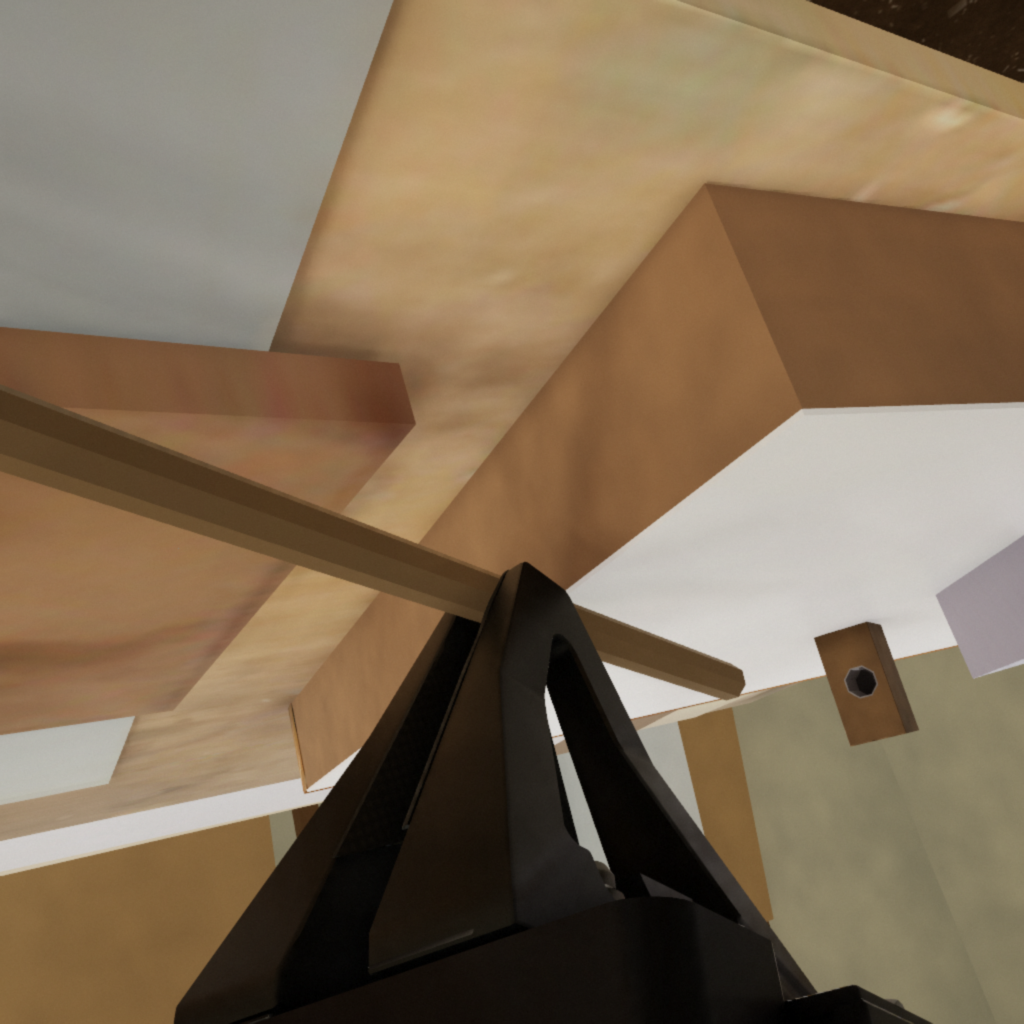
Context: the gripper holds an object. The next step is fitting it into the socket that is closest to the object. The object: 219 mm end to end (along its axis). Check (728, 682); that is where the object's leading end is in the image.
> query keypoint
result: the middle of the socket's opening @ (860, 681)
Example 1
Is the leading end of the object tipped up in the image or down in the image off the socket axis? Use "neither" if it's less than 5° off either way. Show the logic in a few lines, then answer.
Leading end at (728, 682)
50 mm back along its center line: (618, 643)
If it were straight, that would be at (641, 683)
The difference has a component of 39.6 px up in the image
At about 4.91 px/mm, that's 39.6 / 4.91 = 8.1 mm
Its rear end leans asin(8.1 / 50) = 9° that way, so its leading end points down in the image
=> Down
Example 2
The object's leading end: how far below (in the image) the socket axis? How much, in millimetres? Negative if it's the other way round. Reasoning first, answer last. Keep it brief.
Leading end at (728, 682), socket at (860, 681)
Gap along the axis ≈ 125.3 mm
Pushed straight in, it lands at (851, 680)
Its miss has a component of 1.2 px up in the image
Scale that way ≈ 2.82 px/mm
Offset = 1.2 / 2.82 = 0.4 mm
=> -0.4
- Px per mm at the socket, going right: 2.9
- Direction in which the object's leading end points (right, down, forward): [0.63, 0.30, 0.72]
